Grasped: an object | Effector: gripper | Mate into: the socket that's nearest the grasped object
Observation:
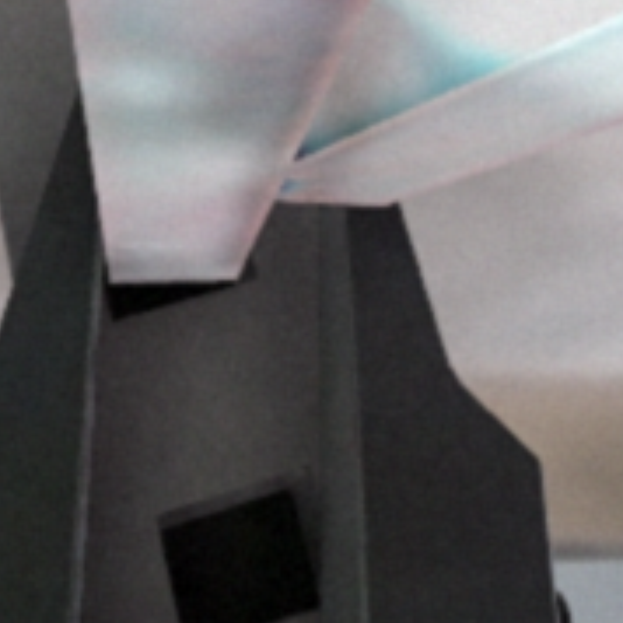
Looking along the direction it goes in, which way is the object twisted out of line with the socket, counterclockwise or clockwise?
It's twisted 14° clockwise out of line.
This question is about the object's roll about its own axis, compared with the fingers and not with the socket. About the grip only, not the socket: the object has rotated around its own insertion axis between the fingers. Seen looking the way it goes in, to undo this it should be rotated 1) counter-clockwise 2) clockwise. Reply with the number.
2
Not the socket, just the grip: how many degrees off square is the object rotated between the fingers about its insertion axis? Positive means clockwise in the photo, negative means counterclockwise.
-3°
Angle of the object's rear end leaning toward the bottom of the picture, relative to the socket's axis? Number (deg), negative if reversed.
5
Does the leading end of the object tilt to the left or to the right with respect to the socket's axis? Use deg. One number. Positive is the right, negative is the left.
0
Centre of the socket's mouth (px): (172, 244)
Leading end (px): (173, 233)
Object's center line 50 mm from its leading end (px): (175, 91)
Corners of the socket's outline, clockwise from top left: (87, 209), (228, 170), (258, 279), (112, 321)
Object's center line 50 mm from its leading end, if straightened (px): (182, 18)
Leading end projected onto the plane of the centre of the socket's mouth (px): (173, 237)
